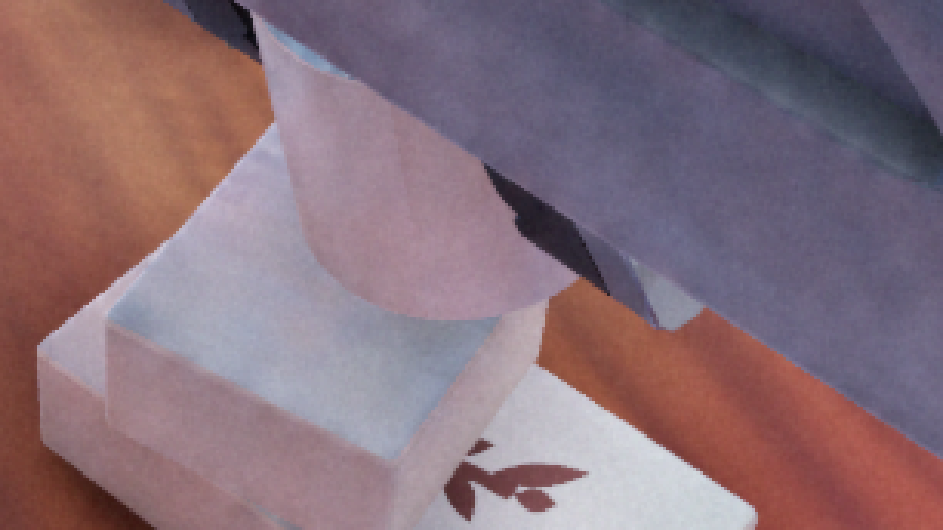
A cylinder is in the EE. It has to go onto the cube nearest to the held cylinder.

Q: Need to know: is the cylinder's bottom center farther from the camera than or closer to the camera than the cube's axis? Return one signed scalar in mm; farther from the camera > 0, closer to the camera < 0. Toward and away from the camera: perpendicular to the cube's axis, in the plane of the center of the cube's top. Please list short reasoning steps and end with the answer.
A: Bottom at (463, 187), cube at (333, 279)
Gap along the axis ≈ 8.0 mm
Pushed straight on, it lands at (455, 248)
Its miss has a component of 43.1 px farther from the camera
Scale that way ≈ 8.48 px/mm
Offset = 43.1 / 8.48 = 5.1 mm
So: 5.1
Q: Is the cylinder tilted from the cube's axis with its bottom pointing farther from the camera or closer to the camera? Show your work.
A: If it were straight, the cylinder would be seen about 43° from end-on
It's seen about 39° from end-on
Its tail end leans 43 - 39 = 4° closer to the camera, so its bottom points farther from the camera
So: farther
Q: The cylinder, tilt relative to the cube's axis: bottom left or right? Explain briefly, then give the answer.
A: Bottom at (463, 187)
10 mm back along its center line: (452, 112)
If it were straight, that would be at (474, 105)
The difference has a component of 21.0 px left
At about 12.02 px/mm, that's 21.0 / 12.02 = 1.7 mm
Its tail end leans asin(1.7 / 10) = 10° that way, so its bottom points right
So: right
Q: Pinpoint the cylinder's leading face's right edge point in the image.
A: (632, 185)
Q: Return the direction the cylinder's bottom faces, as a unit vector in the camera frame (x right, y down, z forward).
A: [0.16, 0.61, 0.78]
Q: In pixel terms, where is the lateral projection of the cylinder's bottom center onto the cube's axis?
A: (338, 218)
